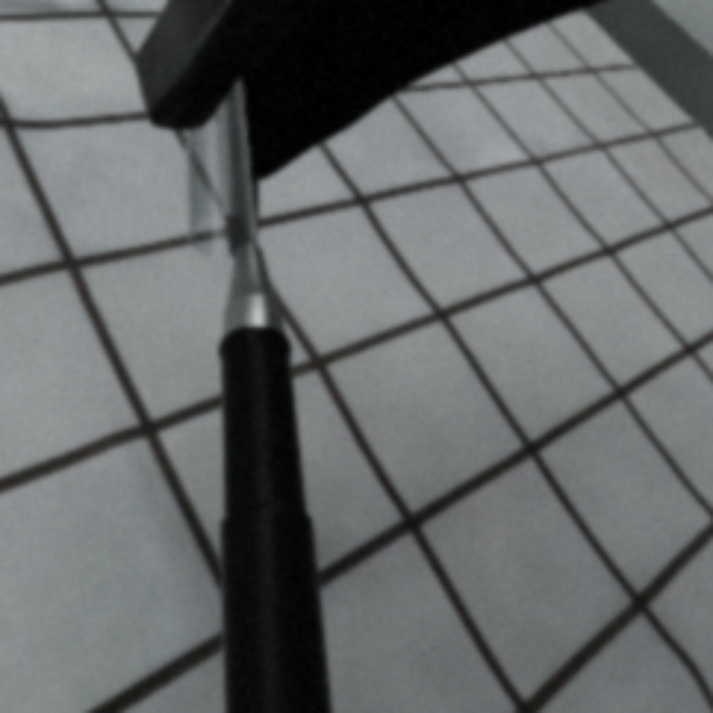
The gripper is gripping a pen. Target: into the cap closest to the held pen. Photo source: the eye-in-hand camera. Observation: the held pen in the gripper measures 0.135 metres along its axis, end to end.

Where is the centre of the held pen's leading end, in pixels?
(248, 250)
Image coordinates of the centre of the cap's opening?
(221, 236)
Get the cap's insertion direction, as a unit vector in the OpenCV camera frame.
[-0.05, -0.74, 0.67]
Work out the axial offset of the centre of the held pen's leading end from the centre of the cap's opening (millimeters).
6.8 mm
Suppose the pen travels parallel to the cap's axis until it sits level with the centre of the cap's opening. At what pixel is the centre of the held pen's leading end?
(245, 211)
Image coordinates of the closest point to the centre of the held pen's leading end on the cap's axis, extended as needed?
(224, 275)
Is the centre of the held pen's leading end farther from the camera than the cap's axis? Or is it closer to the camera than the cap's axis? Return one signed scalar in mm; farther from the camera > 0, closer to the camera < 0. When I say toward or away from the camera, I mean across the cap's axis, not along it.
-5.2
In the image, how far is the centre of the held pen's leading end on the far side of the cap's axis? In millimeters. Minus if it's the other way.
-5.2
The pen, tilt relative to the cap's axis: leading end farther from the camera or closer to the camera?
farther
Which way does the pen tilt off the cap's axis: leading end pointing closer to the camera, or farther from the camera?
farther
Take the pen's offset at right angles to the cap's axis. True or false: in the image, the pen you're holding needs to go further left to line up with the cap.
True
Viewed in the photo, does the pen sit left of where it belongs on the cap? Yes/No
No
